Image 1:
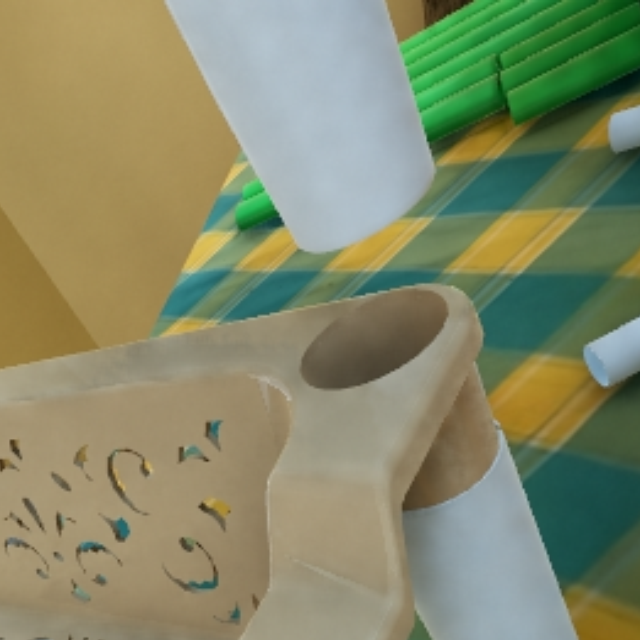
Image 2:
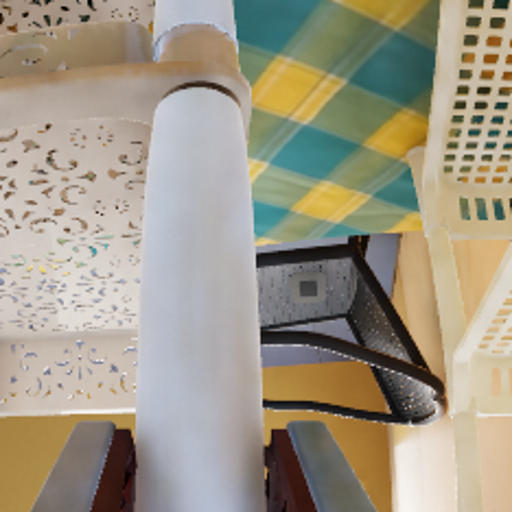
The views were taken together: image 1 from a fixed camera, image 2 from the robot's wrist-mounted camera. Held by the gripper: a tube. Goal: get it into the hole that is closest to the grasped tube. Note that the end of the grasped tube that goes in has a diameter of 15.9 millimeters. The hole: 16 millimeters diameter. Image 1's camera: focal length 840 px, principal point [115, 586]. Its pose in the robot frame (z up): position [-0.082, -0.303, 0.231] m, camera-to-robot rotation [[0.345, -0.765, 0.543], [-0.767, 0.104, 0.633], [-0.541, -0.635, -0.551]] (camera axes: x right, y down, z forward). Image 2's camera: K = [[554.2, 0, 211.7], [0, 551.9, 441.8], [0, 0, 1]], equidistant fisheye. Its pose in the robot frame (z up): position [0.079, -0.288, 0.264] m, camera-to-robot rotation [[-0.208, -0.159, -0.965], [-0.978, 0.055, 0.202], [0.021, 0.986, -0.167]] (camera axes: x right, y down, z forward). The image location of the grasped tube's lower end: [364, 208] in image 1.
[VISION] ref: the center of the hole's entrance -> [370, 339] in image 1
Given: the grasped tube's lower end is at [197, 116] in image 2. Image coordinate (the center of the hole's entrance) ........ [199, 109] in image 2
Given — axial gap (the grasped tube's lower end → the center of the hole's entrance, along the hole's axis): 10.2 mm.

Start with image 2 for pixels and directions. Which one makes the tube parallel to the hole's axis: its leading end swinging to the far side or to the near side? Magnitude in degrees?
near side, 1°

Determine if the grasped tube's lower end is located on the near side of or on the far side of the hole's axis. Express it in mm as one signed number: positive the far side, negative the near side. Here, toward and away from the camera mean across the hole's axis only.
-8.8

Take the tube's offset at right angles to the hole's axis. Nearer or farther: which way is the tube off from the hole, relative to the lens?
Nearer
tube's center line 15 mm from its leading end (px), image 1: [304, 70]
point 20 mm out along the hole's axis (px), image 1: [292, 172]
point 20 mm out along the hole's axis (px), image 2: [200, 186]
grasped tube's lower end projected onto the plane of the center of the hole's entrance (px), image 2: [197, 78]
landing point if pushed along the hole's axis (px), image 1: [398, 288]

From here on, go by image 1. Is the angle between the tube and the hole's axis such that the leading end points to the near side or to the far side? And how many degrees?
near side, 1°
